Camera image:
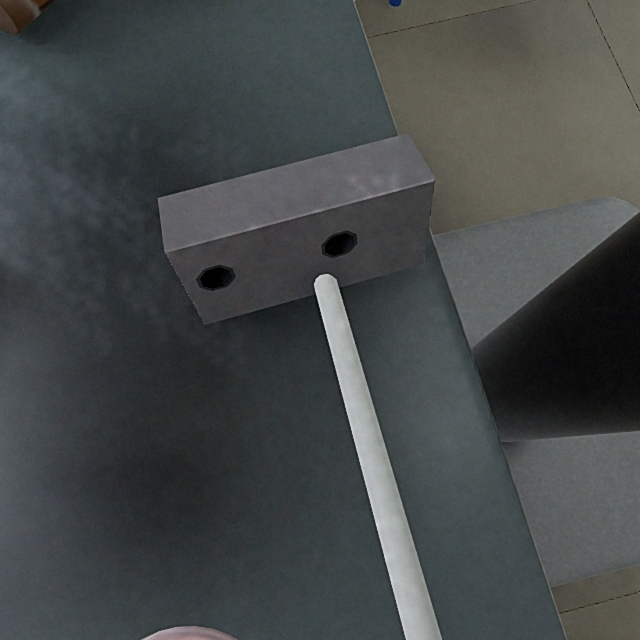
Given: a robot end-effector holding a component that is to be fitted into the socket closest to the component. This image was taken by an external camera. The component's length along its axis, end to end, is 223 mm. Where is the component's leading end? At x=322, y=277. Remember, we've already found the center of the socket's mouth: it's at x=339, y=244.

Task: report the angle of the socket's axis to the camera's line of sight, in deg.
50°
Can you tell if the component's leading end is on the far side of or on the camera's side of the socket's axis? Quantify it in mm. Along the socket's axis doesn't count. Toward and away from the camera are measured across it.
camera's side, 4.3 mm
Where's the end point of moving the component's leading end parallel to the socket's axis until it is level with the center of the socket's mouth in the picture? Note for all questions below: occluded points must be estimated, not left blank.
x=311, y=244
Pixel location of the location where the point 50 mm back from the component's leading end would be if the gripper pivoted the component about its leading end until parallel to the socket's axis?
x=386, y=456
